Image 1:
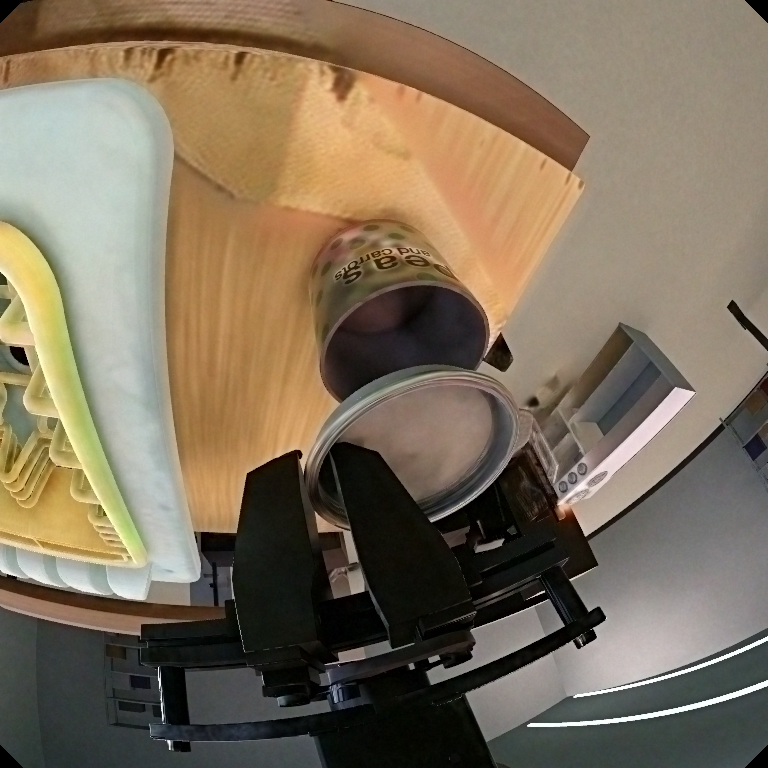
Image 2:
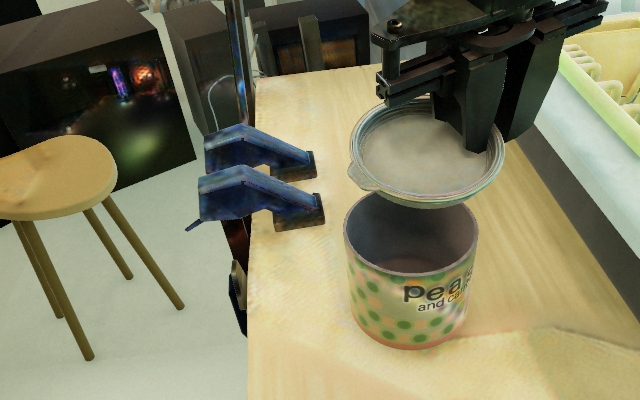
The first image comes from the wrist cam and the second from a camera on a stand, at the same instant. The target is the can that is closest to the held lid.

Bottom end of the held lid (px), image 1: [410, 447]
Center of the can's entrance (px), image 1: [408, 358]
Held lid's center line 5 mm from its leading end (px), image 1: [416, 459]
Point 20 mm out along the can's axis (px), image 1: [426, 400]
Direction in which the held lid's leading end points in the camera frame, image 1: [-0.28, -0.57, 0.77]
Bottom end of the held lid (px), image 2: [423, 157]
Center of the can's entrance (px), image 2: [409, 225]
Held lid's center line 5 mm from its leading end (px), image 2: [424, 149]
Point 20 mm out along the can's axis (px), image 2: [410, 192]
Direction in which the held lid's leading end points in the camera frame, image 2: [0.08, 0.64, 0.76]
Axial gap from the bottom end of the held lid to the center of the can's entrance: 33.8 mm
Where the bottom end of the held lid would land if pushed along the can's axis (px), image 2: [421, 214]
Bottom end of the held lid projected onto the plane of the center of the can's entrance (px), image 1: [384, 369]
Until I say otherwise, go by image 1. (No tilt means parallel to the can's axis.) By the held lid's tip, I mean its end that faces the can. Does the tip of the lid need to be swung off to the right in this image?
Yes.
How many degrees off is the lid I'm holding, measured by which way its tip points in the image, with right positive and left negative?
-6.0°
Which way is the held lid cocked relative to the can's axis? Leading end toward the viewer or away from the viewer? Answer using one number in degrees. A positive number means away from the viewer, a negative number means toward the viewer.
+8.1
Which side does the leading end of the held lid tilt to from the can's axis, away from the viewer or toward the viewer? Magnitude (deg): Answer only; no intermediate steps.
8.1 degrees away
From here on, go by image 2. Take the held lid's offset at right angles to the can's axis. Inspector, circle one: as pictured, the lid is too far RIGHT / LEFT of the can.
Right
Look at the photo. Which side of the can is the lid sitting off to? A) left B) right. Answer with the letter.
B
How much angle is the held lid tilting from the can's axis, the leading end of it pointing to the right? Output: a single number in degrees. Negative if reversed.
-2.3
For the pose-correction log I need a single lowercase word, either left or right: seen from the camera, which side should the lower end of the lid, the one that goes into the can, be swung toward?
right
